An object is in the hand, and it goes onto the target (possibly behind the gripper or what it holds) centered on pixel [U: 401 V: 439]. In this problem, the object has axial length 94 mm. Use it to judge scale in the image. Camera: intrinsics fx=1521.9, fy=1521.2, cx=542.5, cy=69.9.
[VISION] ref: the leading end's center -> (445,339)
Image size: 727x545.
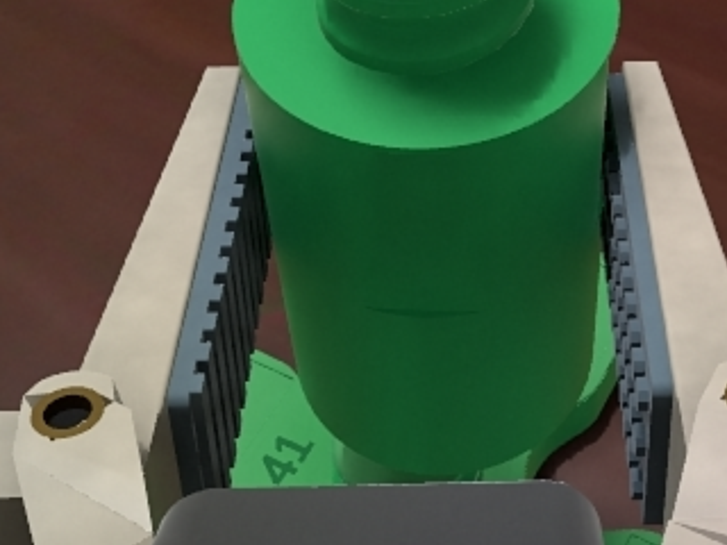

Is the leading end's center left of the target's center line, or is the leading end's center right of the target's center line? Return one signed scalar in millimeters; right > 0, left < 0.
8.2

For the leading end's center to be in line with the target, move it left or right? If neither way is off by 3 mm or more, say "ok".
left

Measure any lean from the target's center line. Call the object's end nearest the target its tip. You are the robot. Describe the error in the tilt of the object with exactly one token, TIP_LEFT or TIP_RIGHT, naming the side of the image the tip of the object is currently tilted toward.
TIP_LEFT

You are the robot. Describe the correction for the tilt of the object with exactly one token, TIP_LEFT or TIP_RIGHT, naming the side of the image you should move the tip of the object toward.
TIP_RIGHT

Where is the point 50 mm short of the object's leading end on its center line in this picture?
(432,104)

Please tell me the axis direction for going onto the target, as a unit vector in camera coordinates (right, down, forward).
[0.01, 0.68, 0.73]

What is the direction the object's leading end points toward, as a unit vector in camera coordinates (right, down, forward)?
[-0.02, 0.68, 0.73]

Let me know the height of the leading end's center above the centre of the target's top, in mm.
26.4 mm

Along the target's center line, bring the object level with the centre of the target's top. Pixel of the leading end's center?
(455,434)
